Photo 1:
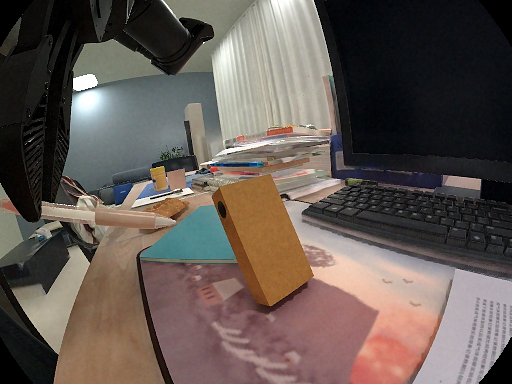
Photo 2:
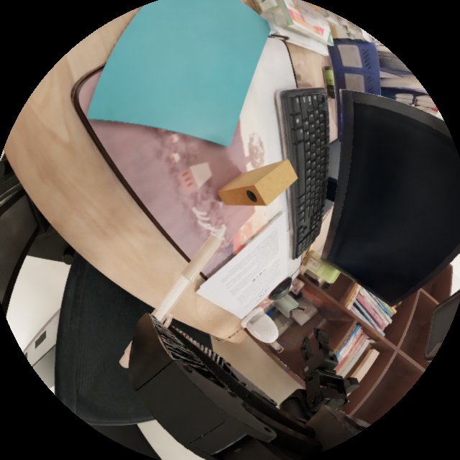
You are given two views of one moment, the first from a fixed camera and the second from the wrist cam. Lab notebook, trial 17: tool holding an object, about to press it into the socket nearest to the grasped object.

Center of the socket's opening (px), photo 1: [221, 209]
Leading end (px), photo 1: [175, 221]
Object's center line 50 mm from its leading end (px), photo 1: [97, 216]
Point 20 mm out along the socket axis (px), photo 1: [196, 218]
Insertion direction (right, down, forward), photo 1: [0.80, -0.24, 0.55]
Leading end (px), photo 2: [225, 226]
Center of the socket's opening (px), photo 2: [251, 196]
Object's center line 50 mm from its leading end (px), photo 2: [187, 277]
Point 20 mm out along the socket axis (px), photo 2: [234, 210]
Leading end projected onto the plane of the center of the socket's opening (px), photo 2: [255, 201]
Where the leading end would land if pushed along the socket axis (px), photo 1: [223, 206]
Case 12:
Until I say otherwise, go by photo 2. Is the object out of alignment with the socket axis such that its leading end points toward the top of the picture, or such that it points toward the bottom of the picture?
Up
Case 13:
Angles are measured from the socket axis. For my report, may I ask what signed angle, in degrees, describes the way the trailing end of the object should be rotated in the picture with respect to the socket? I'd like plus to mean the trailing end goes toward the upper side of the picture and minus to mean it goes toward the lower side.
+11°
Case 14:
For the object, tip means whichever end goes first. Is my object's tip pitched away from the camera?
Yes.
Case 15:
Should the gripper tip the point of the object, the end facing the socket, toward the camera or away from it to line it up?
Toward the camera
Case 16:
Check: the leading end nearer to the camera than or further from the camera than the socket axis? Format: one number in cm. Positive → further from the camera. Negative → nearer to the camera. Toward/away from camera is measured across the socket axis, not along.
0.10
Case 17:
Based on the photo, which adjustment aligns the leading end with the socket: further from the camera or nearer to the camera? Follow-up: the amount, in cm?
Nearer, 0.10 cm
